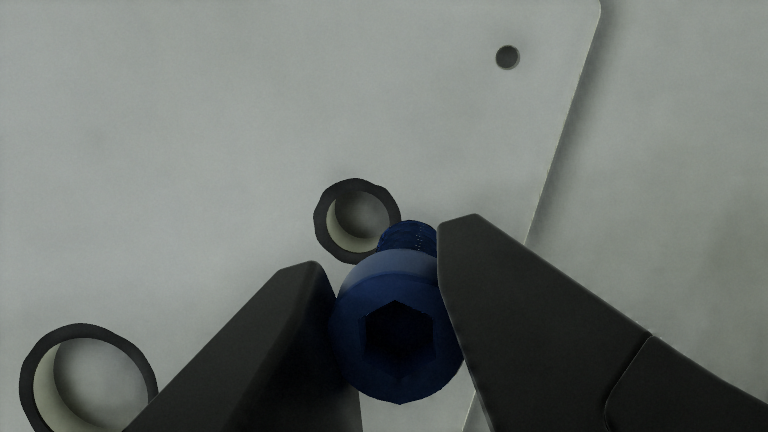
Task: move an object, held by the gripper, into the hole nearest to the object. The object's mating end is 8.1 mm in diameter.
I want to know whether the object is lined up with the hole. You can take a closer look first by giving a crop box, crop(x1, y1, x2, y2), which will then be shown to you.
crop(280, 90, 600, 410)
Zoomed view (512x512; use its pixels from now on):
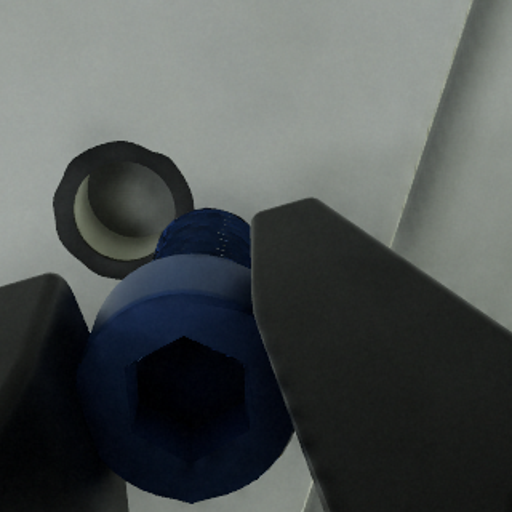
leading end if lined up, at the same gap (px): (93, 270)
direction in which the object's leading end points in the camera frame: [0.07, -0.24, 0.97]
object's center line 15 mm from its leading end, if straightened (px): (196, 315)
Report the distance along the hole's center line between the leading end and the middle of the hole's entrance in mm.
Unclear from nearly end-on: probably 17 to 31 mm. A look from the side would settle it.
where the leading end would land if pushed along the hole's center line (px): (221, 202)
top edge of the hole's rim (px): (123, 161)
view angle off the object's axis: 16°
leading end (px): (209, 259)
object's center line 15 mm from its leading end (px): (198, 324)
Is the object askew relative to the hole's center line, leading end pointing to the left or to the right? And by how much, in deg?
1° left
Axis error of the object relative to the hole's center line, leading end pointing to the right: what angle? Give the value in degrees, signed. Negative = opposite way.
-1
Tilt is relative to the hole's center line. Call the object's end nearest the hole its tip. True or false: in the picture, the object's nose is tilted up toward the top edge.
True
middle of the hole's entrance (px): (123, 212)
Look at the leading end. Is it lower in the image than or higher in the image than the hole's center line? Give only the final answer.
higher
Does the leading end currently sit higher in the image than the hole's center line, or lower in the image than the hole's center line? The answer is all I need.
higher
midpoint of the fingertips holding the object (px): (176, 319)
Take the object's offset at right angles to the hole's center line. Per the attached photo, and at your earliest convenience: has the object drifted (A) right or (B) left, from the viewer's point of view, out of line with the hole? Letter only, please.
A
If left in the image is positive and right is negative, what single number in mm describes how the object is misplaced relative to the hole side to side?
-8.7 mm
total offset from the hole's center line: 8.7 mm
